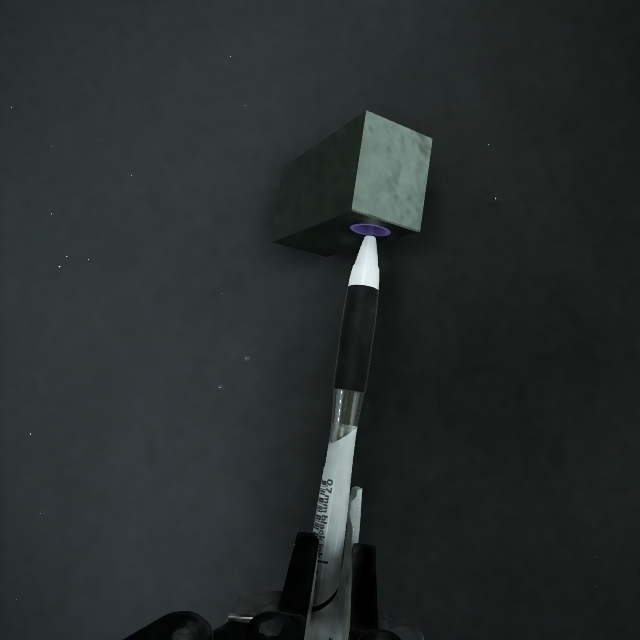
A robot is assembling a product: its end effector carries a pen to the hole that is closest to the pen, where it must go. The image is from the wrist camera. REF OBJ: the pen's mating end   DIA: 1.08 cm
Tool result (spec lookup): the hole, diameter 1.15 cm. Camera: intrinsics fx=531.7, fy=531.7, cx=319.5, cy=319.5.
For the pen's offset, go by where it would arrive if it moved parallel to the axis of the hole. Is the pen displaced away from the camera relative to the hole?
No
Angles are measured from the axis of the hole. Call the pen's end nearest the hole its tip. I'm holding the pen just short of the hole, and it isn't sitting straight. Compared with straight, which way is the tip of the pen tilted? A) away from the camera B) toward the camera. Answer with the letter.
A
